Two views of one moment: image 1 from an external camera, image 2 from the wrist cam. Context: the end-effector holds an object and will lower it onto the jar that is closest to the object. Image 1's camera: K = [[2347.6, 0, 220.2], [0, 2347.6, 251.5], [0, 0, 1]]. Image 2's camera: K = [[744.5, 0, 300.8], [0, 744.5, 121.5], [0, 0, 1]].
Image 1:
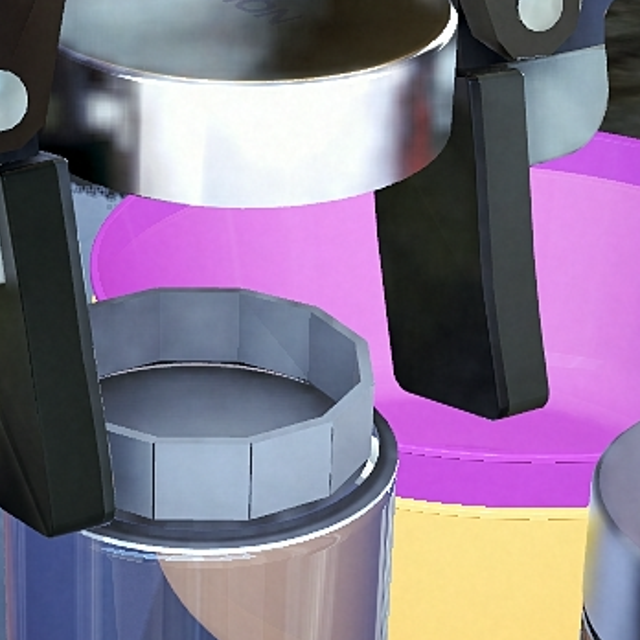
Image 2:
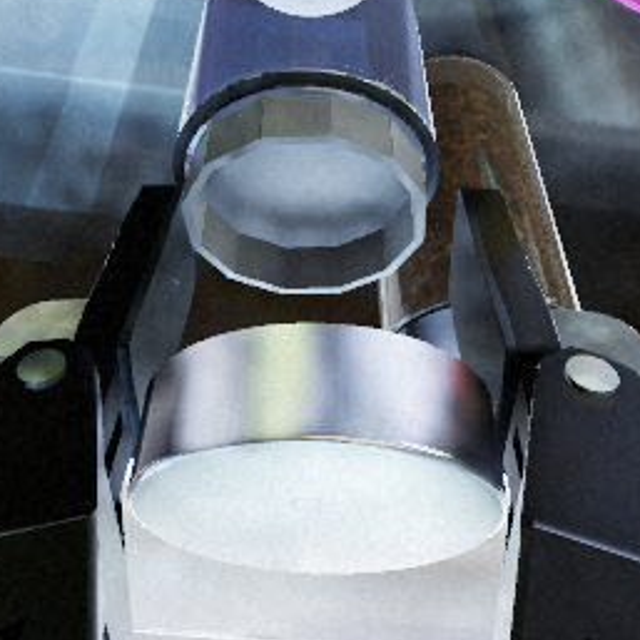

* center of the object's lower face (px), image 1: (236, 117)
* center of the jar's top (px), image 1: (200, 360)
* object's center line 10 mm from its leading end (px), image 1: (238, 25)
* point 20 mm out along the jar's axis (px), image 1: (202, 188)
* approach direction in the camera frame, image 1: [-0.01, 0.91, 0.41]
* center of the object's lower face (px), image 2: (317, 412)
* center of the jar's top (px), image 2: (304, 223)
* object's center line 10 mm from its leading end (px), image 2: (316, 496)
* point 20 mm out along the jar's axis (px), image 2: (301, 340)
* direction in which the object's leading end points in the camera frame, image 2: [0.03, -0.69, 0.72]
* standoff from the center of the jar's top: 28.5 mm
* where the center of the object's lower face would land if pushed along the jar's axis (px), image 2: (318, 236)
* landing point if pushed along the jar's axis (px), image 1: (231, 367)
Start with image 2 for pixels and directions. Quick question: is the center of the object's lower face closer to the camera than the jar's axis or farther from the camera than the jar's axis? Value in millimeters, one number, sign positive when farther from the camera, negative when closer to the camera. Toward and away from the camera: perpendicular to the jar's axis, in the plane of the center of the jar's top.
2.9
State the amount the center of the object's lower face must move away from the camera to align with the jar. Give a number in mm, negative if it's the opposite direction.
-2.9
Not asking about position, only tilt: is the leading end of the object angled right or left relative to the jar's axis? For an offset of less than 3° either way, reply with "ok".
ok
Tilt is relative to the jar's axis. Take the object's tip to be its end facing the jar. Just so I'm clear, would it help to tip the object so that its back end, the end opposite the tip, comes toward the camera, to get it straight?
Yes
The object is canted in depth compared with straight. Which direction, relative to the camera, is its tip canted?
Toward the camera
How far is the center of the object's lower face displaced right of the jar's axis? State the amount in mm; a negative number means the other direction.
2.2
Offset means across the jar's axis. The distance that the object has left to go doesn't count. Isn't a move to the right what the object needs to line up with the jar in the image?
No
